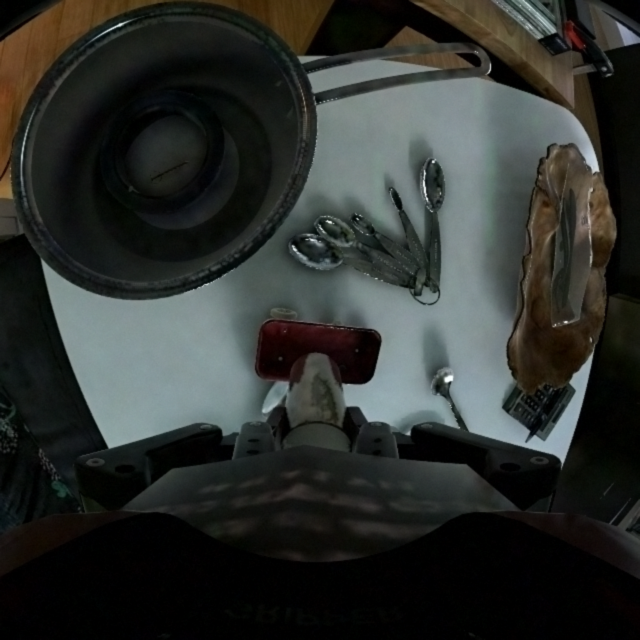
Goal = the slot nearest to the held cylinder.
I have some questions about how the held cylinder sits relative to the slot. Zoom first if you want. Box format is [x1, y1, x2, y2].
[120, 260, 420, 560]
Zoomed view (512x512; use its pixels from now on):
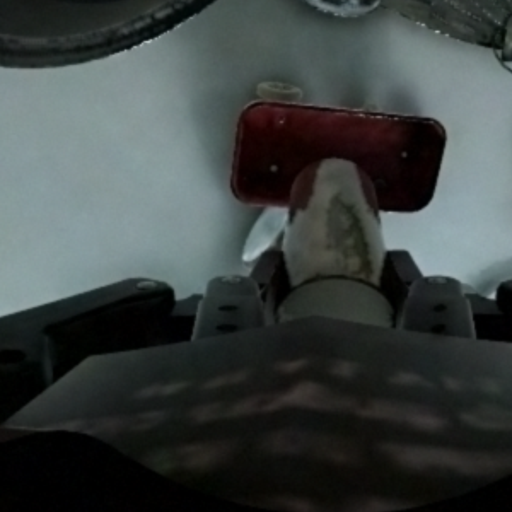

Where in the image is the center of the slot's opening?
(343, 162)

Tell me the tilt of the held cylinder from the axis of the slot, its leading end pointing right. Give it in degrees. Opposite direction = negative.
14

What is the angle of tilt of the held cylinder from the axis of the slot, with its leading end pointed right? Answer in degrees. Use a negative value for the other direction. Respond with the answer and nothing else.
14

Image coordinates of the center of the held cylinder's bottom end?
(332, 197)

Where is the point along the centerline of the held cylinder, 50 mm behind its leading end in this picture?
(334, 265)

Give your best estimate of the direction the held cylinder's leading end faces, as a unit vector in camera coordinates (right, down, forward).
[-0.02, -0.26, 0.97]

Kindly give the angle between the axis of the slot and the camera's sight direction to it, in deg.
26°

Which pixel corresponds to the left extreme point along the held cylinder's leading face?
(290, 197)

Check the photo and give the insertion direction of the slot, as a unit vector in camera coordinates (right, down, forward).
[-0.26, -0.25, 0.93]

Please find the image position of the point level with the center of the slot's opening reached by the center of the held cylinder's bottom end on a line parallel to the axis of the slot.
(313, 165)
